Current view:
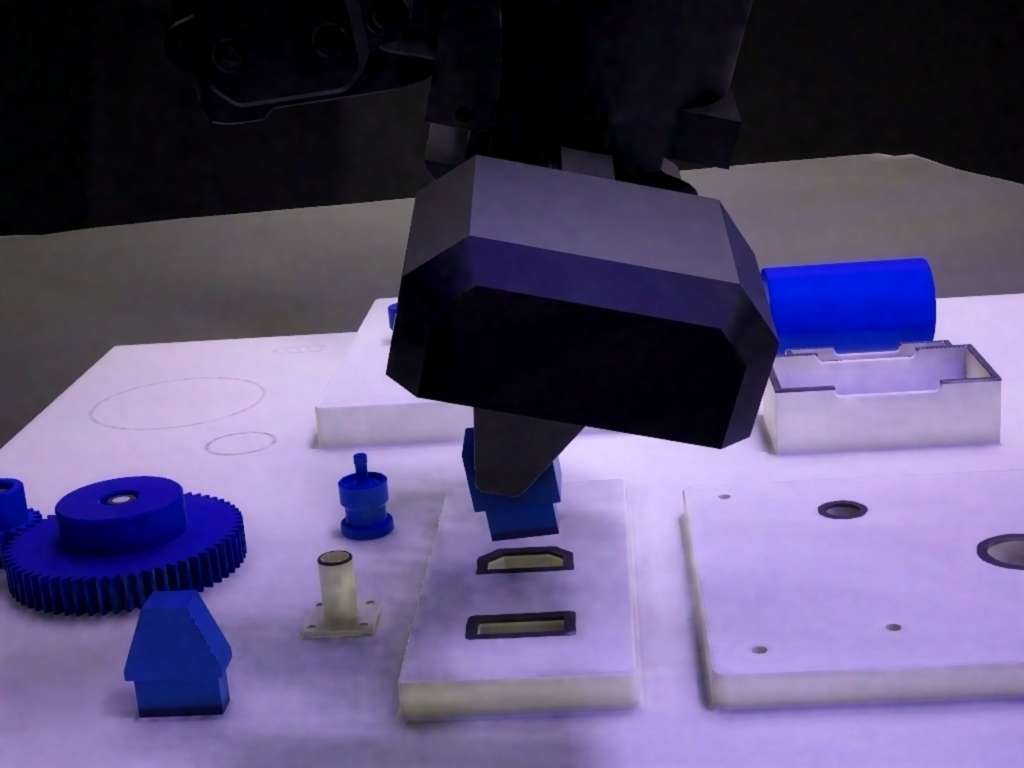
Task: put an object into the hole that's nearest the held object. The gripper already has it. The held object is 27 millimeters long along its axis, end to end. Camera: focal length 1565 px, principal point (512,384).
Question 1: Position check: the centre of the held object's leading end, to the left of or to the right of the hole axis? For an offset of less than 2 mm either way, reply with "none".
none

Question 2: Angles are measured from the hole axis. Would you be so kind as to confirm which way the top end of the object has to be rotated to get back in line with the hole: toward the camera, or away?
Away

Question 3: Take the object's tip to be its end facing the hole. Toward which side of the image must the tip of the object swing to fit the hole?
Left

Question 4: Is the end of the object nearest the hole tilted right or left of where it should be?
right

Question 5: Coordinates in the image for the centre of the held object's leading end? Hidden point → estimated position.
(526,527)

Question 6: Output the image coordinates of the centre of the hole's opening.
(525,559)

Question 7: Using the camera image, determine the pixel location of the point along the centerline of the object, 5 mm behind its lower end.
(522,511)

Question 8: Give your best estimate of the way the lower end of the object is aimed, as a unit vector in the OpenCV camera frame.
[0.18, 0.85, 0.49]

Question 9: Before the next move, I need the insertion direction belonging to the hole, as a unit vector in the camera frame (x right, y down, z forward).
[0.07, 0.96, 0.28]

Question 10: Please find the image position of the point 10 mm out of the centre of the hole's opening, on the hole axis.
(522,521)

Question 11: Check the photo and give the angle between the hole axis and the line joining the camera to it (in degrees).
67°

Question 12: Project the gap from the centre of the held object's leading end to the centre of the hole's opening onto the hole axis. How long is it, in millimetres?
8.3 mm

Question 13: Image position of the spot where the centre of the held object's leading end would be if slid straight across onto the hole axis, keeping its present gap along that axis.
(523,528)

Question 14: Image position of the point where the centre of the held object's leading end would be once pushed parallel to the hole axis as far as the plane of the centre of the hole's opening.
(528,559)

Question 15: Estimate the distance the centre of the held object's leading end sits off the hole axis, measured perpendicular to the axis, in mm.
0.7 mm
